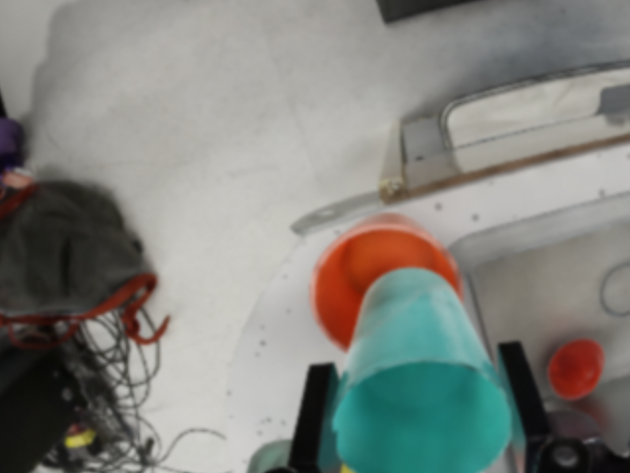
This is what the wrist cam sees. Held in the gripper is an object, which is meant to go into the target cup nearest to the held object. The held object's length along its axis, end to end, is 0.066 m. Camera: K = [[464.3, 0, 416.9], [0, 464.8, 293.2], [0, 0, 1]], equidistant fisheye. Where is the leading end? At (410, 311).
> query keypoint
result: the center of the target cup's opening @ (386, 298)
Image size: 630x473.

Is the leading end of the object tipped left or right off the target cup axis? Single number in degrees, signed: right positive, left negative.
-0.9
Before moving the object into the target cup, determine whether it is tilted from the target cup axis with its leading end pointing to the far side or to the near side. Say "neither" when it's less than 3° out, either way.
neither
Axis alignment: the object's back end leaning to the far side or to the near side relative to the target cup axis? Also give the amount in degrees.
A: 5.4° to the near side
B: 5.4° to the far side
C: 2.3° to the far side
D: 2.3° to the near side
C
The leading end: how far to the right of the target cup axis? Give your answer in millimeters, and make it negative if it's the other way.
9
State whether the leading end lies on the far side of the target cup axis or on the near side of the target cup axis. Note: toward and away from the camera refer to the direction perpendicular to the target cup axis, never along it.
Far side
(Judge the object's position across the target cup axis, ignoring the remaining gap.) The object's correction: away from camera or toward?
Toward the camera.
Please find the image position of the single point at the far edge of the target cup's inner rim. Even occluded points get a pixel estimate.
(387, 360)
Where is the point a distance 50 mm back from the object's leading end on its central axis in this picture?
(418, 396)
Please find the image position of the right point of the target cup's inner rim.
(458, 298)
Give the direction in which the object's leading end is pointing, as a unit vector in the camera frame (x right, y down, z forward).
[-0.06, -0.45, 0.89]
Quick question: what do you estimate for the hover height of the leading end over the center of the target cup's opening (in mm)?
1 mm
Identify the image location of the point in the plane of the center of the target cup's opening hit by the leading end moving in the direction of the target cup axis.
(410, 309)
